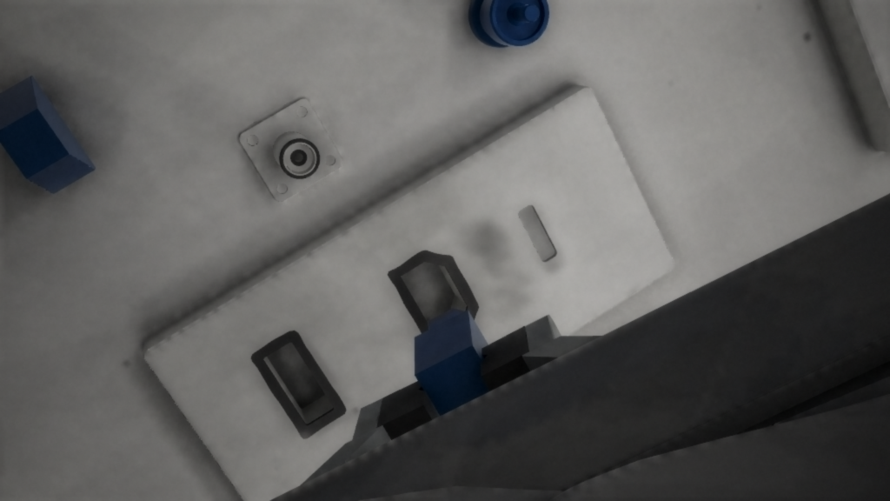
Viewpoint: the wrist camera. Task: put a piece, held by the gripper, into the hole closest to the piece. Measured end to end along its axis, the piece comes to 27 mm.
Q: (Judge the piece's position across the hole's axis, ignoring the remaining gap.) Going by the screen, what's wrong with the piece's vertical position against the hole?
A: It's low
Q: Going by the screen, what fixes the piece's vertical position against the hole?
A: Bring it higher
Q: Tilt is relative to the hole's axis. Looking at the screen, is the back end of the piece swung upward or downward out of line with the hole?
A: downward
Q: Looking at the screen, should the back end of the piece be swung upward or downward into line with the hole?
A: upward
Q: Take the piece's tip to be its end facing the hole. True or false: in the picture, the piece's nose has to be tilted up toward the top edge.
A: False
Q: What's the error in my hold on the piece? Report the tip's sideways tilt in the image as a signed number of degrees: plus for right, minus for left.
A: 13.0°
